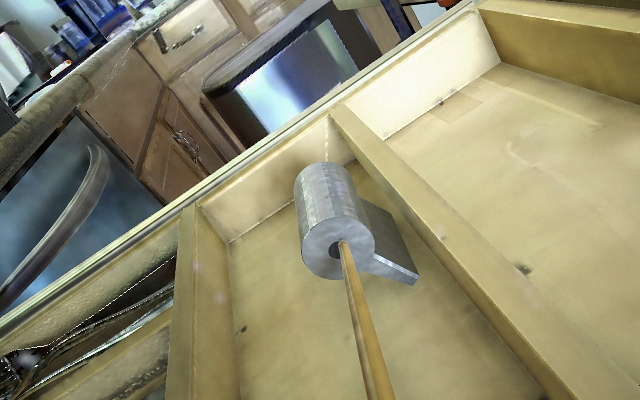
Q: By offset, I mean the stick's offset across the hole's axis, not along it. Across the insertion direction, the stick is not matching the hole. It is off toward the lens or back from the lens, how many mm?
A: Toward the lens, 3.8 mm.
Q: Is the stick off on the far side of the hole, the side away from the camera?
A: No
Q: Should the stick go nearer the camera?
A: No
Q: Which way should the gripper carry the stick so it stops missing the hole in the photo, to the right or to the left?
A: It should carry it to the left.
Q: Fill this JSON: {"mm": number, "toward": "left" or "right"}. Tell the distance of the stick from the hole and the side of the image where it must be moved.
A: {"mm": 2.0, "toward": "left"}
